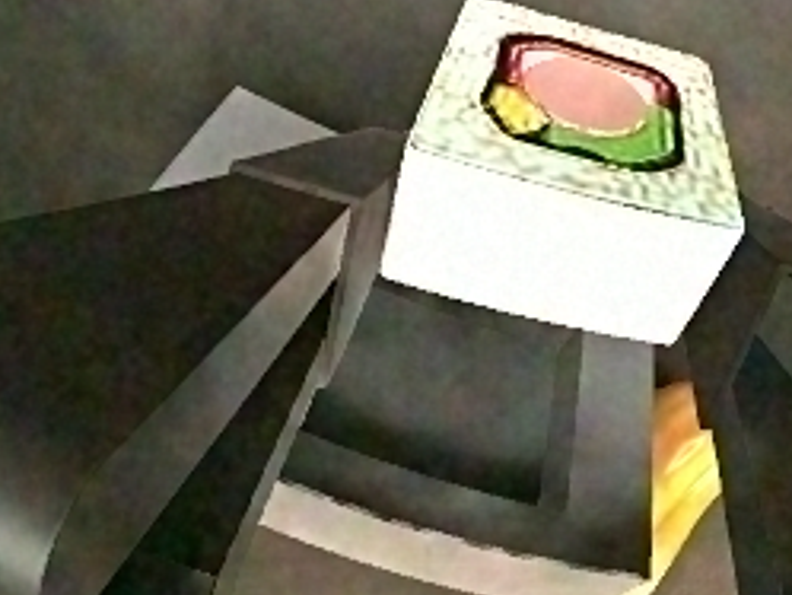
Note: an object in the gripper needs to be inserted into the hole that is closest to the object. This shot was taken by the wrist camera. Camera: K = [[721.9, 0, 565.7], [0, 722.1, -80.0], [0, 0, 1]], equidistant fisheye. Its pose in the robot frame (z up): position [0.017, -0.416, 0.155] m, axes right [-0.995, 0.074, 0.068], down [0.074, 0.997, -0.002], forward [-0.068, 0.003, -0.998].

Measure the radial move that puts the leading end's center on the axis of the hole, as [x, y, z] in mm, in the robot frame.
[2.5, 2.5, 8.6]

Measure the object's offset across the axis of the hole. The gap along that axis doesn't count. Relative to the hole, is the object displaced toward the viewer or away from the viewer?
Away from the viewer

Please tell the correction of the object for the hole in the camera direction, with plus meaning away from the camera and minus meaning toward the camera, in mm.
-9 mm

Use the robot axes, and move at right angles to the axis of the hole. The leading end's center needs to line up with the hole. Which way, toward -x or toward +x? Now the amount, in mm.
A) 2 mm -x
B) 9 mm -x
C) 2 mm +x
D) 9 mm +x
C

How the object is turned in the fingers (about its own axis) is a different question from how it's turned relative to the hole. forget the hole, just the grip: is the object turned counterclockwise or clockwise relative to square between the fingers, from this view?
clockwise

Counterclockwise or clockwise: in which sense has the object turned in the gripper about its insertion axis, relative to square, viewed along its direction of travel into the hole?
Clockwise

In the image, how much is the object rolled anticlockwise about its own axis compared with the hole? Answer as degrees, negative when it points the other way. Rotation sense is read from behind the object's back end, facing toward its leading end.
1

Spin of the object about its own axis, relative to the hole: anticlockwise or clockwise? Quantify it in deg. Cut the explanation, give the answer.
anticlockwise, 1°

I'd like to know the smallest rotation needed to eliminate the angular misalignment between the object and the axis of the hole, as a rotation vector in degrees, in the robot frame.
[-2, -2, -6]

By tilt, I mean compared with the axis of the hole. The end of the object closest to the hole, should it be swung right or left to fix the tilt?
It should be swung left.

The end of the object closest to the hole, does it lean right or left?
It leans right.

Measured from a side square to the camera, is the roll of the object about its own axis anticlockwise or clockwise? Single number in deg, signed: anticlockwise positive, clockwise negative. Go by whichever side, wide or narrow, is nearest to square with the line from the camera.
9

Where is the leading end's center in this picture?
(540, 217)

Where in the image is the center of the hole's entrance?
(459, 369)

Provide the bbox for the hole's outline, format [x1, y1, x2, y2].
[297, 238, 585, 513]

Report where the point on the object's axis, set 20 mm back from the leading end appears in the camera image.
(583, 105)

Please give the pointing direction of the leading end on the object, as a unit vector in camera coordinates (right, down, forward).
[-0.28, 0.90, 0.33]

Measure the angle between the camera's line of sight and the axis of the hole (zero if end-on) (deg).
34°

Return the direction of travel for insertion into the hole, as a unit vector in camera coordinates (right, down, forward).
[-0.38, 0.86, 0.34]

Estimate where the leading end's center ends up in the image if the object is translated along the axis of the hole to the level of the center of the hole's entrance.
(476, 327)

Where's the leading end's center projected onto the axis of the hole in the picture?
(525, 262)
